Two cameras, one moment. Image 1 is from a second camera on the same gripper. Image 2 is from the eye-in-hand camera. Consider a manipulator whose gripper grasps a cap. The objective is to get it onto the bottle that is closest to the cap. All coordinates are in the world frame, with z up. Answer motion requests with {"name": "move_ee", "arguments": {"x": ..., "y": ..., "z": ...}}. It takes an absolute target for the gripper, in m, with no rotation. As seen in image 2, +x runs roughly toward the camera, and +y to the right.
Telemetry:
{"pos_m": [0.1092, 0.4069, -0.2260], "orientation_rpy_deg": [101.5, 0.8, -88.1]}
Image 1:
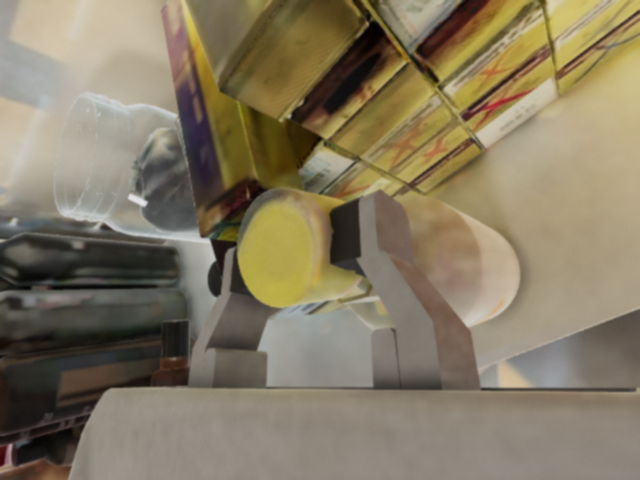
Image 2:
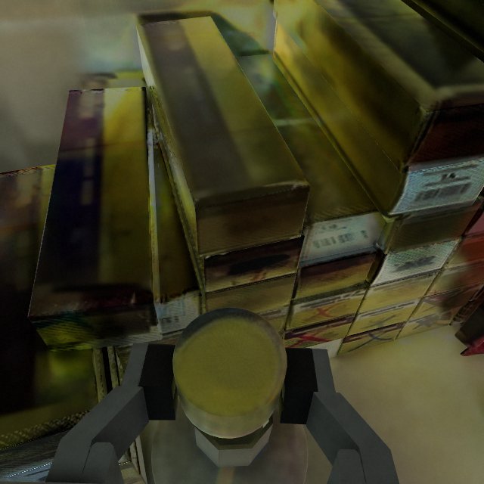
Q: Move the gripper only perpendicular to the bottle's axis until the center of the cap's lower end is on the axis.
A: {"name": "move_ee", "arguments": {"x": 0.1140, "y": 0.4088, "z": -0.2260}}

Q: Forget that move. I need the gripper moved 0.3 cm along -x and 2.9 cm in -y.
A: {"name": "move_ee", "arguments": {"x": 0.1062, "y": 0.3779, "z": -0.2260}}
